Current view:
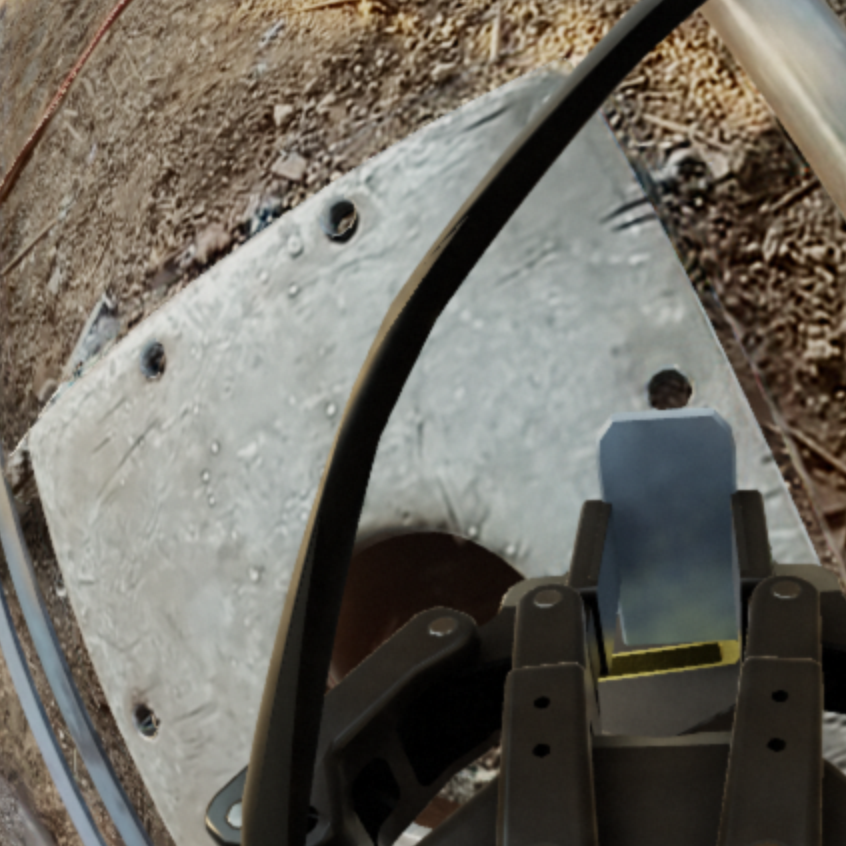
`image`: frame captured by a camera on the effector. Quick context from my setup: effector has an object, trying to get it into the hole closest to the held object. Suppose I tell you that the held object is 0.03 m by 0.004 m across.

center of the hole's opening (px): (658, 660)
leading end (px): (682, 637)
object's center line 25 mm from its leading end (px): (675, 560)
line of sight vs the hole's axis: 51°
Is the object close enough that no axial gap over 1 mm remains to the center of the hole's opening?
no
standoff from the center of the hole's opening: 5.7 mm
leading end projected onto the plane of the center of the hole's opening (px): (685, 654)
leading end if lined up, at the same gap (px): (653, 644)
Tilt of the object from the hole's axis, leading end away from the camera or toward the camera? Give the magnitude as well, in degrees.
away, 6°
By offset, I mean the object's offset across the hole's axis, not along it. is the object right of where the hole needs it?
yes
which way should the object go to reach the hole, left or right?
left
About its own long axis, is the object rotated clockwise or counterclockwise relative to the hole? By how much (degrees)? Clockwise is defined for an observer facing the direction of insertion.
0°
